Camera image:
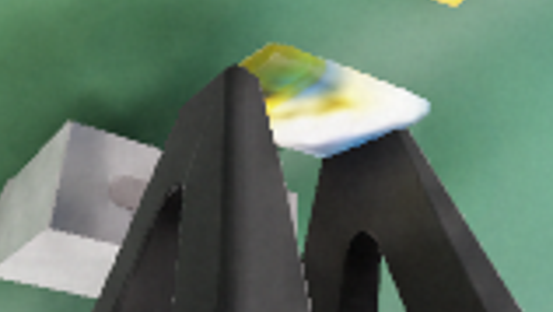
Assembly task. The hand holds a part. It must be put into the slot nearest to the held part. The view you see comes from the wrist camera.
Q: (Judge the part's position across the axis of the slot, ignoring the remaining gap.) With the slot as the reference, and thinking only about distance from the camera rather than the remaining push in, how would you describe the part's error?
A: Further from the camera than the target

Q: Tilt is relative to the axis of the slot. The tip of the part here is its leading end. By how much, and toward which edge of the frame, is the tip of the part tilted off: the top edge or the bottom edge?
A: 3° toward the top edge

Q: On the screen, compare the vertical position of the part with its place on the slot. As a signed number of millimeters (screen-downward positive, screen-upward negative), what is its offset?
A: -3.8 mm

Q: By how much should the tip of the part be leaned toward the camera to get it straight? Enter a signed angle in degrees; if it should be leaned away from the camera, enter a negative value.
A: 5°

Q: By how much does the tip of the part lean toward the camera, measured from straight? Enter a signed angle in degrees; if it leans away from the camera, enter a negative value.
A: -5°

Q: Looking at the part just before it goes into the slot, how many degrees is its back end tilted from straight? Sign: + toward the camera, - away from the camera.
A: +5°
